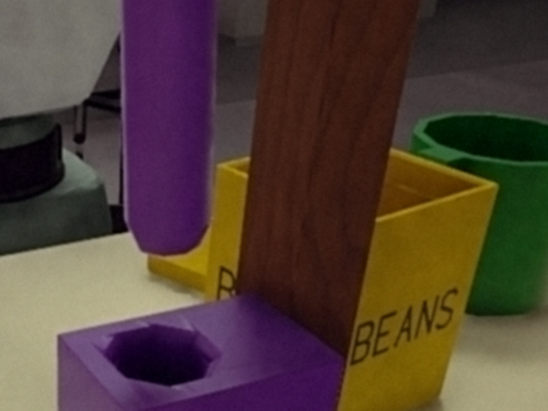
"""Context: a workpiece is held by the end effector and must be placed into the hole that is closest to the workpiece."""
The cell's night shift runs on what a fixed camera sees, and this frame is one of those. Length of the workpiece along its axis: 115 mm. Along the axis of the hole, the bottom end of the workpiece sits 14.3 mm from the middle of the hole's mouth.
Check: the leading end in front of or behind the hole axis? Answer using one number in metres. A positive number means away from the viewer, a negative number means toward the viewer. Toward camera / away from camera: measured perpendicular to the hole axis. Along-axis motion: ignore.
-0.001
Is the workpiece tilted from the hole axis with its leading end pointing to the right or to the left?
Right
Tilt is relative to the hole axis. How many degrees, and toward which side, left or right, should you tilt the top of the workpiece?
4 degrees, right
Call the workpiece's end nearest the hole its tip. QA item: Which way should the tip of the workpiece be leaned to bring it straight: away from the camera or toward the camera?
The tip should be leaned 3° away from the camera.
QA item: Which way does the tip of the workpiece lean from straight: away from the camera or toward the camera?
The tip leans 3° toward the camera.
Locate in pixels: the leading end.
[167, 246]
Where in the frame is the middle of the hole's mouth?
[162, 353]
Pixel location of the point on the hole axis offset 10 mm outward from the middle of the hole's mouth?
[167, 279]
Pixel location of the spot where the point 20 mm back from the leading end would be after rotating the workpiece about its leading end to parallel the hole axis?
[180, 62]
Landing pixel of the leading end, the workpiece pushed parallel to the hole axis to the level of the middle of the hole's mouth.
[160, 355]
